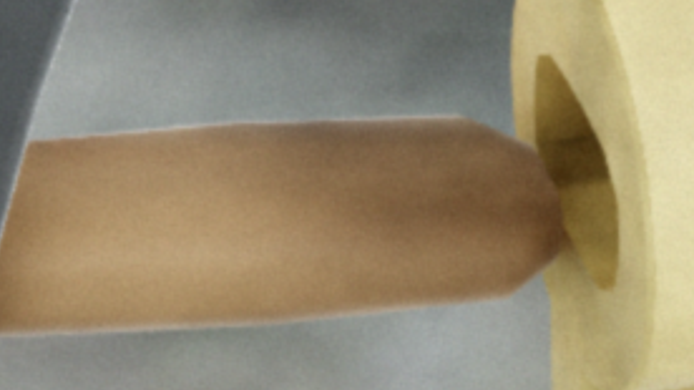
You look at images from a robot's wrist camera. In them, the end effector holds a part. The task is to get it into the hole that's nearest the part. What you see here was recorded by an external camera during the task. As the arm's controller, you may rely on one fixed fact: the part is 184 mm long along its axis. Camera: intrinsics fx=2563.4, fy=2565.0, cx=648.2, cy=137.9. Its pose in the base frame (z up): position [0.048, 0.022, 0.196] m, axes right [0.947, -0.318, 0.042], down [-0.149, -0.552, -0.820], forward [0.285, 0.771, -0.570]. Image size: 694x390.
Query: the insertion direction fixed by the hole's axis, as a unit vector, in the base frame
[1.00, 0.00, 0.00]

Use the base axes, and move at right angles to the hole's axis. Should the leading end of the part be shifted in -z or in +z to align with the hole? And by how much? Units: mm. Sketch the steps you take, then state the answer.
Move down in the image ≈ -2.3 mm, along [0.00, -0.61, -0.80]
Move away from the camera ≈ -12.0 mm, along [0.00, 0.80, -0.61]
z: -2.3 × -0.8 + -12.0 × -0.61 = 9.2 mm
=> 9.2 mm +z

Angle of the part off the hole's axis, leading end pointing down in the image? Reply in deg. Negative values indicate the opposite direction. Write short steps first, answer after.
Leading end at (539, 200)
30 mm back along its center line: (237, 221)
If it were straight, that would be at (236, 250)
The difference has a component of 27.8 px up in the image
At about 10.61 px/mm, that's 27.8 / 10.61 = 2.6 mm
Its back end leans asin(2.6 / 30) = 5° that way, so its leading end points down in the image
=> +5

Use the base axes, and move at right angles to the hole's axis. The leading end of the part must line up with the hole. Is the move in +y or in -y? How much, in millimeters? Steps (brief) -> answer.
Move down in the image ≈ -2.3 mm, along [0.00, -0.61, -0.80]
Move away from the camera ≈ -12.0 mm, along [0.00, 0.80, -0.61]
y: -2.3 × -0.61 + -12.0 × 0.8 = -8.2 mm
=> 8.2 mm -y

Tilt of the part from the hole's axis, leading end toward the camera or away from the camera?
away

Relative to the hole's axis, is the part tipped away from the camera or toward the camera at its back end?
toward

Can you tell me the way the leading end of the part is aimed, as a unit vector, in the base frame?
[0.99, 0.02, -0.12]

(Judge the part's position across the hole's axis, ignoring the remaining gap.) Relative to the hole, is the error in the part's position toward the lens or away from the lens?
Away from the lens

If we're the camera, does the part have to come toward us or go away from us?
toward us
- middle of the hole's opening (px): (574, 171)
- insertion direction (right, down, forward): [0.95, -0.15, 0.28]
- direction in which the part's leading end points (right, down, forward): [0.93, -0.06, 0.36]
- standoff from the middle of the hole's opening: 0.8 mm
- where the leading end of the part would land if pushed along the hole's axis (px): (547, 199)
